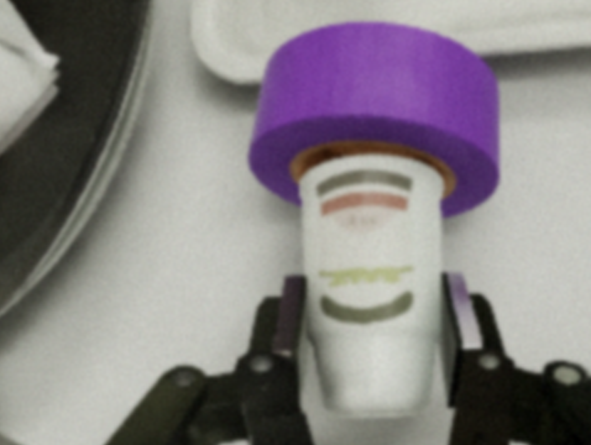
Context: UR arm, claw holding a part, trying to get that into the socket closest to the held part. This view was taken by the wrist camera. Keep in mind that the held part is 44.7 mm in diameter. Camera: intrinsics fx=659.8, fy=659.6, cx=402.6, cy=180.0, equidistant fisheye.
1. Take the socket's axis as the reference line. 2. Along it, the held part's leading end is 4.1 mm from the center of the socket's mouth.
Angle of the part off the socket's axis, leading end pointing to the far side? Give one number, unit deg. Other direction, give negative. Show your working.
If it were straight, the part would be seen about 66° from end-on
It's seen about 67° from end-on
Its tail end leans 67 - 66 = 1° to the far side, so its leading end points to the near side
Answer: -1
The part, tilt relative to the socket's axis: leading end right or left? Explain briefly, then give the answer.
Leading end at (371, 184)
50 mm back along its center line: (374, 344)
If it were straight, that would be at (357, 344)
The difference has a component of 17.6 px right
At about 3.5 px/mm, that's 17.6 / 3.5 = 5.0 mm
Its tail end leans asin(5.0 / 50) = 6° that way, so its leading end points left
Answer: left
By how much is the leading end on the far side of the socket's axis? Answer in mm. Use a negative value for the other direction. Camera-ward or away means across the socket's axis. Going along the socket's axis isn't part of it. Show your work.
Leading end at (371, 184), socket at (372, 179)
Gap along the axis ≈ 4.1 mm
Pushed straight in, it lands at (372, 172)
Its miss has a component of 6.5 px to the near side
Scale that way ≈ 1.3 px/mm
Offset = 6.5 / 1.3 = 5.0 mm
Answer: -5.0
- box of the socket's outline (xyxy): [297, 144, 448, 207]
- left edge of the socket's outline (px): (297, 172)
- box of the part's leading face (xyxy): [299, 152, 442, 210]
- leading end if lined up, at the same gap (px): (371, 190)
